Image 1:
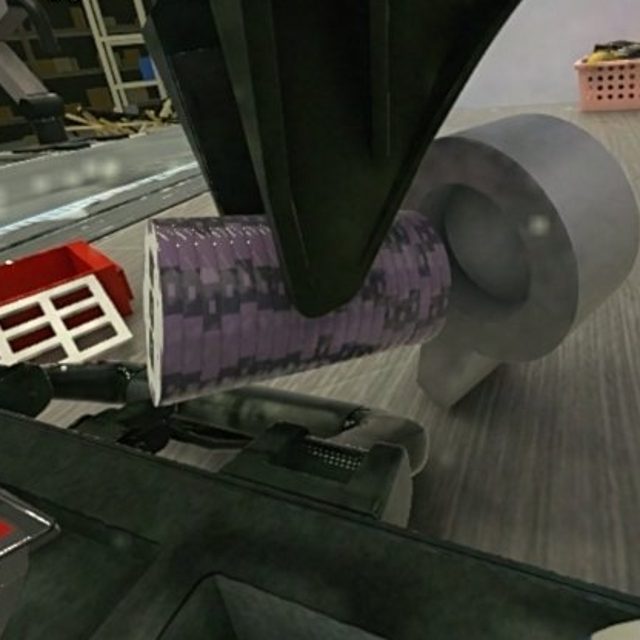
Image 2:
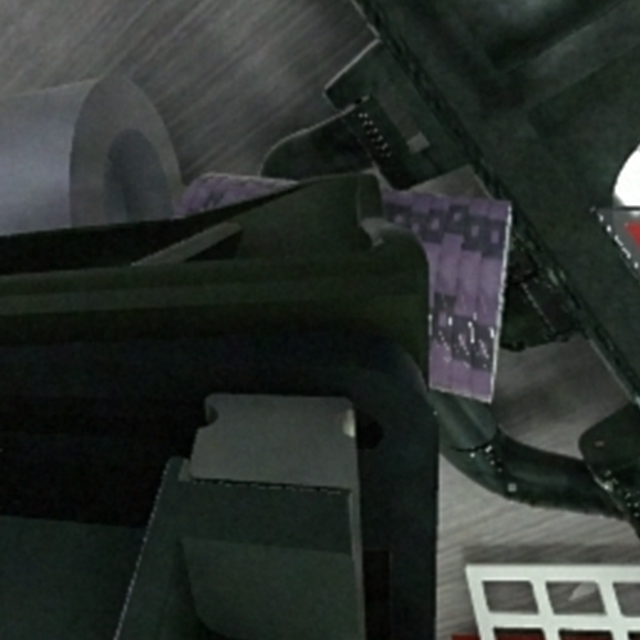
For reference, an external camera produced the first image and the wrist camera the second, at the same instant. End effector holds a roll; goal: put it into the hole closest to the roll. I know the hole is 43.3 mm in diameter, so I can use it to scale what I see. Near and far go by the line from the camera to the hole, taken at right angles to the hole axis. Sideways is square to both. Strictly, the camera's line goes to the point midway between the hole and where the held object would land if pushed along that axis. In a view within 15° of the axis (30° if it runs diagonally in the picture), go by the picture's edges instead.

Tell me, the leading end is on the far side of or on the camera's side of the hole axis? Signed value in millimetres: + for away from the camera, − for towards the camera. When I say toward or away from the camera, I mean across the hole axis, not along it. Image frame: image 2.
9.2
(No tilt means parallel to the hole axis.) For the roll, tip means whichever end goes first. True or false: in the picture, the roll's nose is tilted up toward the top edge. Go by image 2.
True
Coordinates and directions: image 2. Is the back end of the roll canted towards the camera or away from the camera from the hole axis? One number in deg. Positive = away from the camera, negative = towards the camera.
-12
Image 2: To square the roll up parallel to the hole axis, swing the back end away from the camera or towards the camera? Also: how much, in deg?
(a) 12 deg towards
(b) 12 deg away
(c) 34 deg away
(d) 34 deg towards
b
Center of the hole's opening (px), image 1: (466, 254)
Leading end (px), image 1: (410, 275)
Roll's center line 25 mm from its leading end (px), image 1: (332, 286)
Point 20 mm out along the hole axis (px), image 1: (417, 282)
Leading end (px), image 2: (204, 249)
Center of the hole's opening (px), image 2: (143, 214)
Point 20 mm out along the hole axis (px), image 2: (221, 205)
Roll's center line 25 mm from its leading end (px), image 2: (299, 265)
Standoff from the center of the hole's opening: 11.8 mm
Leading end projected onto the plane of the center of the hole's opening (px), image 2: (161, 254)
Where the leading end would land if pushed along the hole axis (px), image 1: (437, 260)
